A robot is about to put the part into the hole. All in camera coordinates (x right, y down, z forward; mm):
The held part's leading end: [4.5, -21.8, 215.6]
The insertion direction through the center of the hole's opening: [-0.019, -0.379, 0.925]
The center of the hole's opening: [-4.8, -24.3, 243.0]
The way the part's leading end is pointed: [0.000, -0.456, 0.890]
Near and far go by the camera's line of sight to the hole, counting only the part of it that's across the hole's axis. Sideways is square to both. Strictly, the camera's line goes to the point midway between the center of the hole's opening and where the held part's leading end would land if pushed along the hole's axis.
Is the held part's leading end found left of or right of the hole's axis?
right

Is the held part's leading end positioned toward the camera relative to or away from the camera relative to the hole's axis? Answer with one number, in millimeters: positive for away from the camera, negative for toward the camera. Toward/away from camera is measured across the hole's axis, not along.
-7.5

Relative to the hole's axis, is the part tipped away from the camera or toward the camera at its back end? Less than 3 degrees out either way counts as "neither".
away

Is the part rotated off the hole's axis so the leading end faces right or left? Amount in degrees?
right, 1 degree
